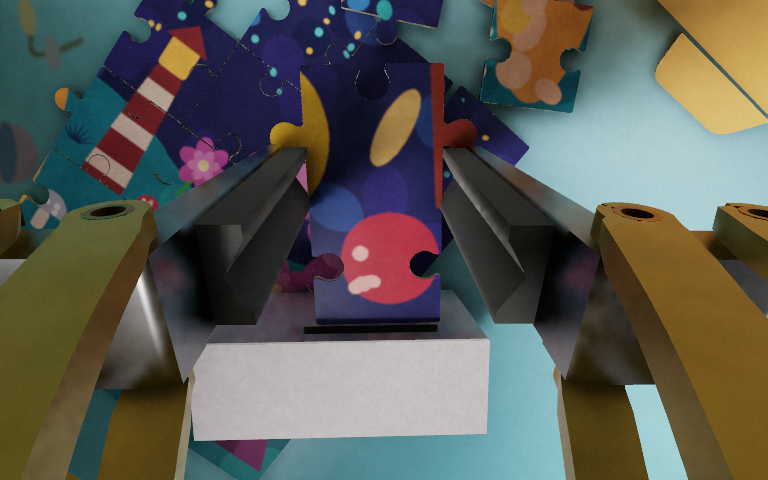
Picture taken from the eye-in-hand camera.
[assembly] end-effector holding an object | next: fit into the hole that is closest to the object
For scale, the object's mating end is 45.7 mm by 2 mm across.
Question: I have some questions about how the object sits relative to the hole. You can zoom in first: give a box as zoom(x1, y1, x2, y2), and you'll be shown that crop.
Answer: zoom(150, 0, 550, 400)
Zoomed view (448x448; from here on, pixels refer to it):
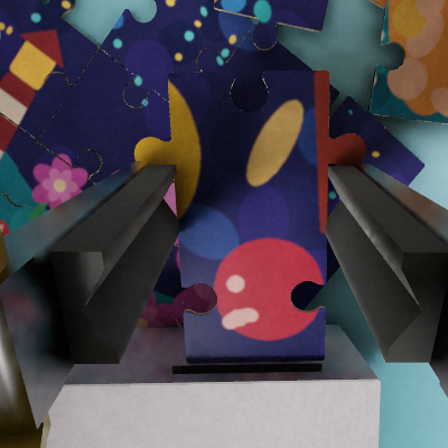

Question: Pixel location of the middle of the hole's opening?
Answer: [247, 368]

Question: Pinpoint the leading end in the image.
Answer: [255, 361]

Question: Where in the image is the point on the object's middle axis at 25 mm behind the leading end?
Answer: [253, 288]

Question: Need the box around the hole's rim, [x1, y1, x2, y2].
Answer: [167, 363, 325, 374]

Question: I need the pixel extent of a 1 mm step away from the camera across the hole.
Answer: 1.1

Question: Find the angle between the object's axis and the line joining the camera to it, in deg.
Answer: 64

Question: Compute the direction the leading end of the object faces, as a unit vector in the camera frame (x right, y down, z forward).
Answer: [0.02, 0.97, 0.23]

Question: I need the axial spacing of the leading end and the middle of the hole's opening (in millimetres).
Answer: 2

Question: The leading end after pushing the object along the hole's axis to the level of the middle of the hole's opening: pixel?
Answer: [255, 368]

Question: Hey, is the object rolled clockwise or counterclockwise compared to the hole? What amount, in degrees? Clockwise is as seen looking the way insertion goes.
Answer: 1 deg clockwise

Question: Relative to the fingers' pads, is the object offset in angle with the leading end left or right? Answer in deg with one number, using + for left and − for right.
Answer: -2

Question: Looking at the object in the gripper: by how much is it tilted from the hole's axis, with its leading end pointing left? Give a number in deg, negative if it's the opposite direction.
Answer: -1

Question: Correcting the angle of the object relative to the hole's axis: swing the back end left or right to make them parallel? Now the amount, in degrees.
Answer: 1 deg right

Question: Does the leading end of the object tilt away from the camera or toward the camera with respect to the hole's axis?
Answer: Away

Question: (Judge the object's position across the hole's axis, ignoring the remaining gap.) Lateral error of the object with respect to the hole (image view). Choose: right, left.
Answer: Right

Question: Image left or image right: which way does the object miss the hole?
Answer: Image right

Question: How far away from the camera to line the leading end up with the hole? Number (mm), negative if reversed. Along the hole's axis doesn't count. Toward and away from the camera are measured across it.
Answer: 0

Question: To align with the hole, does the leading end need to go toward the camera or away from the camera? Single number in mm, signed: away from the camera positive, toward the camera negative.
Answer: 0
